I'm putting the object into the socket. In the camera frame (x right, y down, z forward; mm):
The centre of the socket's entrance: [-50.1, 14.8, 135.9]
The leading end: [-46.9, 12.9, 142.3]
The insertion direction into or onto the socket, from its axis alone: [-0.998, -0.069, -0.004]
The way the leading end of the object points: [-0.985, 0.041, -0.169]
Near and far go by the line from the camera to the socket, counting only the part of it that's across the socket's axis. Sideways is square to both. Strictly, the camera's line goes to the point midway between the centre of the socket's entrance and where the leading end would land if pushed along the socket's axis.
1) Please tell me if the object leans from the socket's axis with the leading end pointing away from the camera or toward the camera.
Toward
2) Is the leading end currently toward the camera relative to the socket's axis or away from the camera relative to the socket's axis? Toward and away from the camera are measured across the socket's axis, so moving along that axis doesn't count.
Away
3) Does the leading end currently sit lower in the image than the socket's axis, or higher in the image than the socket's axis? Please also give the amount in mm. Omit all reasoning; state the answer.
2.9 mm higher
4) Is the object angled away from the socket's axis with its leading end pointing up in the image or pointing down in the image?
Down
